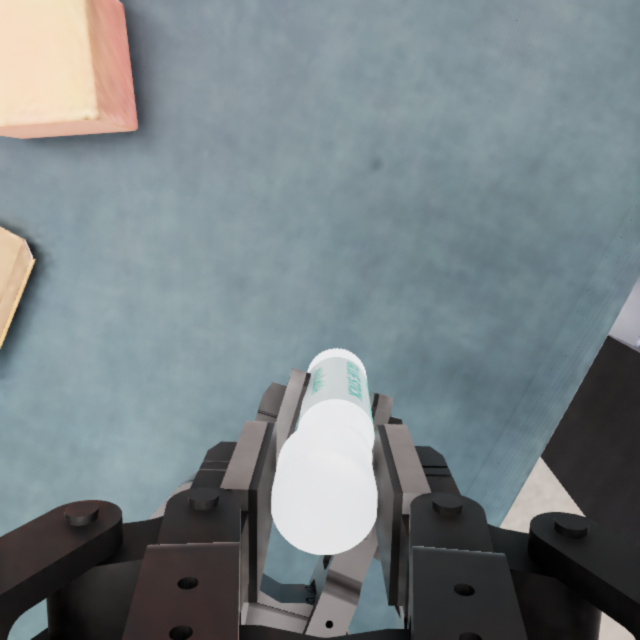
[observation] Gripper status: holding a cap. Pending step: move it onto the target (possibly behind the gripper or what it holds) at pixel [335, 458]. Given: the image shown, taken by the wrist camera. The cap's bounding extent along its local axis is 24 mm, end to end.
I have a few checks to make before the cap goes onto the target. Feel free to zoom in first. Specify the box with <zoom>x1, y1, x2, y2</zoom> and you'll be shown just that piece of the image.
<zoom>220, 360, 410, 550</zoom>
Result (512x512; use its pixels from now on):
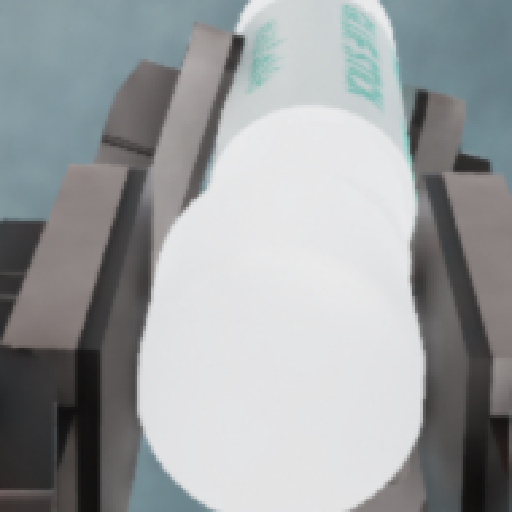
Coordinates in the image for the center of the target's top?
(310, 265)
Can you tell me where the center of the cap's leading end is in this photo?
(281, 289)
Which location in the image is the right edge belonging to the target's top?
(411, 268)
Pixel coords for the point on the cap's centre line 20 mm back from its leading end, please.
(281, 372)
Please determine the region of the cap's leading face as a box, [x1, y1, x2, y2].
[155, 165, 408, 410]
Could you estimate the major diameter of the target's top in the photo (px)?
201 px
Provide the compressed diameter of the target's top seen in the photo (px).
187 px
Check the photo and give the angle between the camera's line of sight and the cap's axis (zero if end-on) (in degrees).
19°
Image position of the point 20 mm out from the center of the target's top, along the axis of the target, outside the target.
(309, 352)
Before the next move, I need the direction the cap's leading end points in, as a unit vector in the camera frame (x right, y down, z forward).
[0.01, -0.13, 0.99]
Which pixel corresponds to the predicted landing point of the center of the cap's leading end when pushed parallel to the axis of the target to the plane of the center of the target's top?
(284, 230)
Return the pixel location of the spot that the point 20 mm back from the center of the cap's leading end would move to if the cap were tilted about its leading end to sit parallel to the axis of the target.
(277, 387)
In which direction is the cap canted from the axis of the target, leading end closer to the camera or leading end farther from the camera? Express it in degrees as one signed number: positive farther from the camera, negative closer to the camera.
4
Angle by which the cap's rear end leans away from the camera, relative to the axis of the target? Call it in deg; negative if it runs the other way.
-4
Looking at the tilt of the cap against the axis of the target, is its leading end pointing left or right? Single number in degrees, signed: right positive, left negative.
-1
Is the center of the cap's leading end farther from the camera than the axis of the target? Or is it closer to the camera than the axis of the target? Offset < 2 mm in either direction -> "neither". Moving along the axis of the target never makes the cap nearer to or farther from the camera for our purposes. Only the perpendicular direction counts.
Closer
